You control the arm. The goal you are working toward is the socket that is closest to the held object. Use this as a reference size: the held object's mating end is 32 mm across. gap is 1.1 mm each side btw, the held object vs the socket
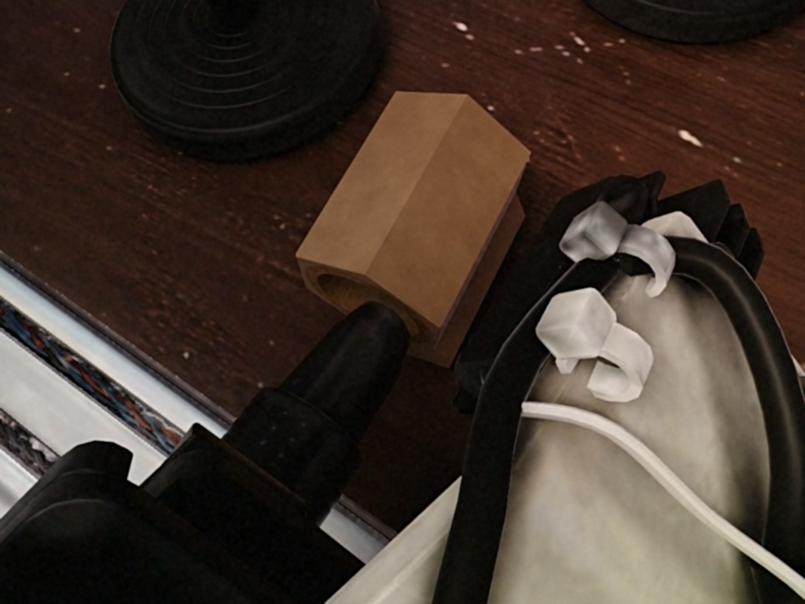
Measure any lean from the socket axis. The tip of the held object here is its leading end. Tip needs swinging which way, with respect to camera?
Toward the camera.
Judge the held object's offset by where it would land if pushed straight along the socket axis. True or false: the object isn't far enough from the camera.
True
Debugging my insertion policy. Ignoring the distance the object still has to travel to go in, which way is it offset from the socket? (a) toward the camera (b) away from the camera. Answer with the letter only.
a
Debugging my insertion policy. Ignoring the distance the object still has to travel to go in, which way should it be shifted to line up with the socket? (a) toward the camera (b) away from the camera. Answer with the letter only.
b
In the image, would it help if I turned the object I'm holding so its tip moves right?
No
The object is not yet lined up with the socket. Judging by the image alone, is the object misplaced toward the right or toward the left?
Toward the right
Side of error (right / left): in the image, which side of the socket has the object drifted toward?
Right
